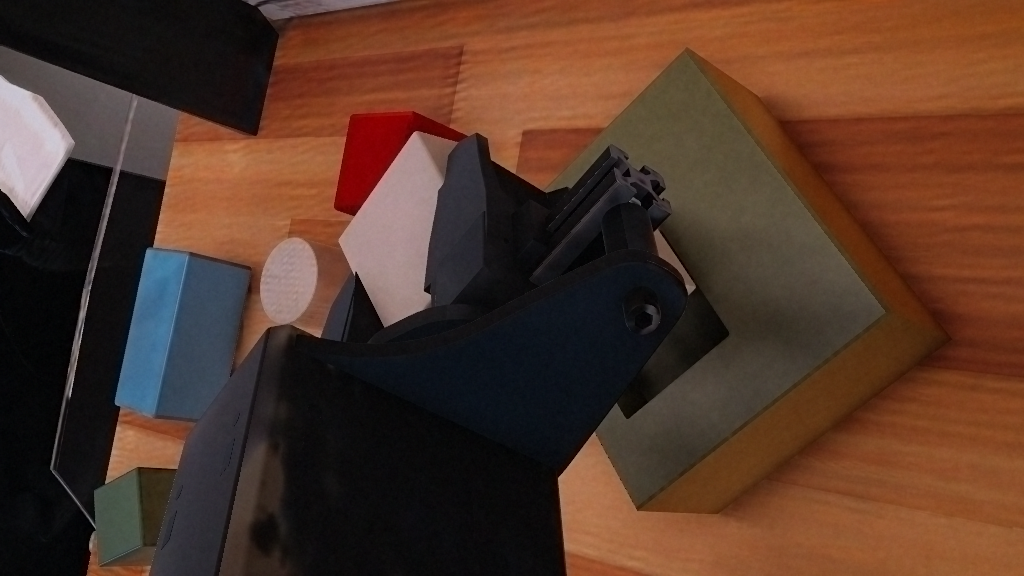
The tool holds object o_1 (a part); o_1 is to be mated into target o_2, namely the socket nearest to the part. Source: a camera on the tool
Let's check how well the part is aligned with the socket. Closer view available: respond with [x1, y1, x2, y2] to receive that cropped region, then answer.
[320, 0, 820, 500]
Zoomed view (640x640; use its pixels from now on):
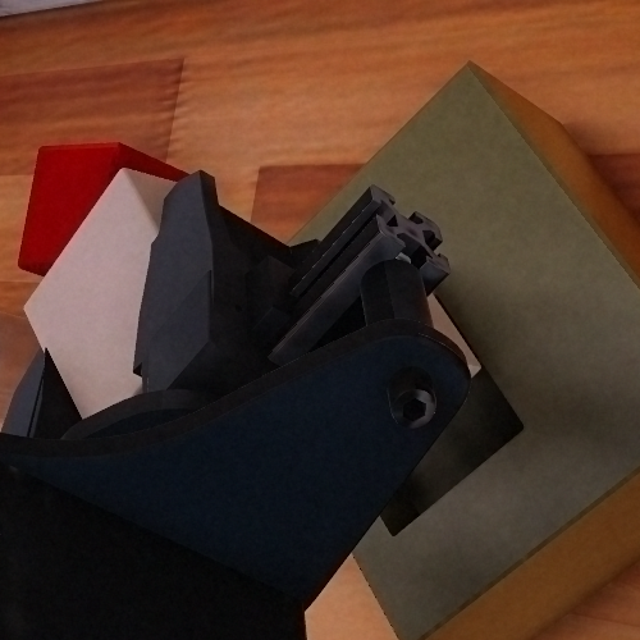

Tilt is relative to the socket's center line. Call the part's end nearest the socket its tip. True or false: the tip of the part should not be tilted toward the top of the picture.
True

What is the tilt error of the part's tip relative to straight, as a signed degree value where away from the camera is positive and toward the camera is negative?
-6°

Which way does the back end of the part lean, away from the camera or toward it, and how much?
Away from the camera, 6 degrees.

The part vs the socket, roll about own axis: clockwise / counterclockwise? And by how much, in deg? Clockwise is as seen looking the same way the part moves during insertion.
counterclockwise, 1°

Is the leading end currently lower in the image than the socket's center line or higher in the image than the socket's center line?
higher

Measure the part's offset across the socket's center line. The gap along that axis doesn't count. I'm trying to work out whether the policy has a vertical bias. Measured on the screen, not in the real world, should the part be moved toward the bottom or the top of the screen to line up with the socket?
Bottom

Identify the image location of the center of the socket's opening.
(413, 415)

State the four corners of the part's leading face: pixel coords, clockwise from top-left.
(401, 243), (484, 367), (372, 482), (301, 359)

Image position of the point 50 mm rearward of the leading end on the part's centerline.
(169, 326)

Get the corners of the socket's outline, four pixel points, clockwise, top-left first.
(313, 404), (435, 292), (525, 427), (390, 539)

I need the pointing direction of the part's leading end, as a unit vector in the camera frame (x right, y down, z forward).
[0.72, 0.11, 0.68]

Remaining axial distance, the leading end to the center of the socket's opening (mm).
10.1 mm

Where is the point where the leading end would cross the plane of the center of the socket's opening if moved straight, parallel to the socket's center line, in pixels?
(417, 373)
